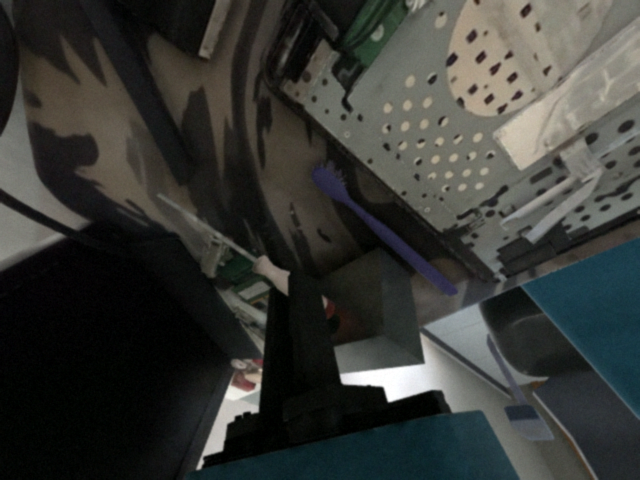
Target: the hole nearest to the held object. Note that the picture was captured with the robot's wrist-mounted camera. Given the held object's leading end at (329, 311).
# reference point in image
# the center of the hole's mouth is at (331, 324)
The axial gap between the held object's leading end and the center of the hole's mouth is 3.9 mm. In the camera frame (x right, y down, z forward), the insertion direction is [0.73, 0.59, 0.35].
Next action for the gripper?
Shift the held object 7.1 mm down in the image and 5.1 mm toward the camera. Then guide it straight in.
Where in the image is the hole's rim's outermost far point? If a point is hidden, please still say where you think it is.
(326, 320)
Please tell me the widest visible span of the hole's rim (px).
24 px
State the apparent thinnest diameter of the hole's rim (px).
14 px
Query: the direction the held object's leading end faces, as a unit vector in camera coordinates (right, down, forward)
[0.73, 0.61, 0.33]
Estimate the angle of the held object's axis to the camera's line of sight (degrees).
57 degrees
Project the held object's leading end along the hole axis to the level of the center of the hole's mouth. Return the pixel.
(333, 314)
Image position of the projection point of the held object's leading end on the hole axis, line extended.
(328, 322)
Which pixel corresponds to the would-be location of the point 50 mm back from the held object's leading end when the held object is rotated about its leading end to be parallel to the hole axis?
(277, 278)
